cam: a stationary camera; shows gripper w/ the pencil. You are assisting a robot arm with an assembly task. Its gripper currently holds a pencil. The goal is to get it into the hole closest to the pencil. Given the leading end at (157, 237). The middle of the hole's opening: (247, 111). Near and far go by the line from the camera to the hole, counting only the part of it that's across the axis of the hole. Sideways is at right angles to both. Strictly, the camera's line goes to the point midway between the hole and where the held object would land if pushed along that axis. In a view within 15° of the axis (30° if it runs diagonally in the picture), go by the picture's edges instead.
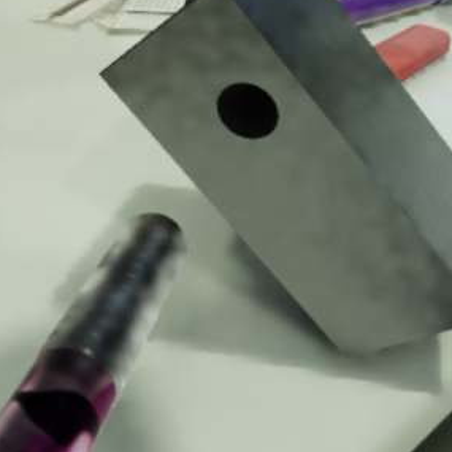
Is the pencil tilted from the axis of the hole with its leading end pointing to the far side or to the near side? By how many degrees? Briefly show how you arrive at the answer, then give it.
Leading end at (157, 237)
20 mm back along its center line: (64, 399)
If it were straight, that would be at (48, 411)
The difference has a component of 15.6 px to the near side
At about 5.7 px/mm, that's 15.6 / 5.7 = 2.7 mm
Its back end leans asin(2.7 / 20) = 8° that way, so its leading end points to the far side
Answer: far side, 8 degrees

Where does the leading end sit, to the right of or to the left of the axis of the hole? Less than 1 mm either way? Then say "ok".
left

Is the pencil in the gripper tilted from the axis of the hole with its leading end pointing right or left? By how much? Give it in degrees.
left, 2 degrees

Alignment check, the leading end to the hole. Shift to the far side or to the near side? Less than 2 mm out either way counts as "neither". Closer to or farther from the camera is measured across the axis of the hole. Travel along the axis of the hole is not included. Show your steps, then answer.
Leading end at (157, 237), hole at (247, 111)
Gap along the axis ≈ 32.5 mm
Pushed straight in, it lands at (242, 102)
Its miss has a component of 4.7 px to the near side
Scale that way ≈ 4.47 px/mm
Offset = 4.7 / 4.47 = 1.1 mm
Answer: neither
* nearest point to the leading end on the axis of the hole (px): (165, 249)
